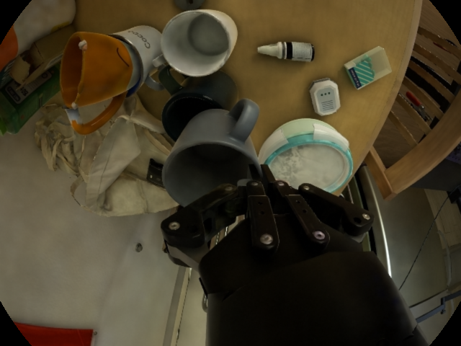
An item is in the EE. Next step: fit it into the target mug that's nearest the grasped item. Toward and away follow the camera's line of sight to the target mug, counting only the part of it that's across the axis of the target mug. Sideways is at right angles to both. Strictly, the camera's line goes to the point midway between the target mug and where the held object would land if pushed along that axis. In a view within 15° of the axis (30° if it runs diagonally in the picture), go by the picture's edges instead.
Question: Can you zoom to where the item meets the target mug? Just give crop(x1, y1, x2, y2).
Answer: crop(90, 60, 290, 260)
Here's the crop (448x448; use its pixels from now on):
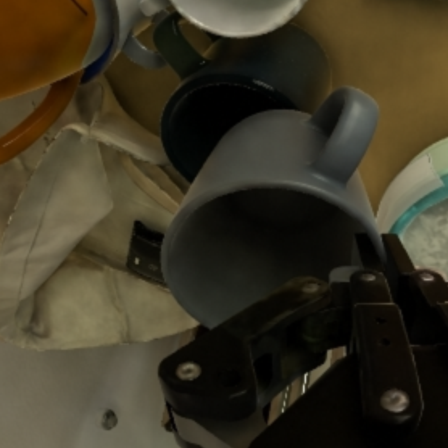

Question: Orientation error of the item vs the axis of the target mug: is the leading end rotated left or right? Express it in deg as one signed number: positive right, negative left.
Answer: -4.0

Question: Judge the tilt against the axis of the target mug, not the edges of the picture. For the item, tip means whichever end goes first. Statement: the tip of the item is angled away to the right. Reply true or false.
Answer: false

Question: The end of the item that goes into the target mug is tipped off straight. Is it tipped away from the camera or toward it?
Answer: away

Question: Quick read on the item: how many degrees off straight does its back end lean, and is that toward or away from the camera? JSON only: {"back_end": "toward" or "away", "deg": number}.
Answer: {"back_end": "toward", "deg": 13.7}

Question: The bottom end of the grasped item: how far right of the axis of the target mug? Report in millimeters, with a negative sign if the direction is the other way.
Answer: 31.5

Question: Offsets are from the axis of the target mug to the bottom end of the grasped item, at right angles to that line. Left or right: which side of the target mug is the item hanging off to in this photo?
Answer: right

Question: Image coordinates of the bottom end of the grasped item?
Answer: (283, 172)

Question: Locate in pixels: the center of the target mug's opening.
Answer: (232, 148)

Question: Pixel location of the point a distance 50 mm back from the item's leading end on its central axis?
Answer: (277, 227)

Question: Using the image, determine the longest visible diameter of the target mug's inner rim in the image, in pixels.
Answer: 144 px

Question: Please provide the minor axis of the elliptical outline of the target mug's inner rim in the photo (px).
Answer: 111 px

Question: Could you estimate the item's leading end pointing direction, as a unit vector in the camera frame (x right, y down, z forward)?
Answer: [-0.01, -0.65, 0.76]

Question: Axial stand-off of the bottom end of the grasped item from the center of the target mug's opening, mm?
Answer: 13.6 mm

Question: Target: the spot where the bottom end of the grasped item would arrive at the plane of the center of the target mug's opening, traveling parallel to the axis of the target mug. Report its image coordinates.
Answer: (287, 157)

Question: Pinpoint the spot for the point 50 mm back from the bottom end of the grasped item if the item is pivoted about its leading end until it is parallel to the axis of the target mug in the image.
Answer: (262, 241)
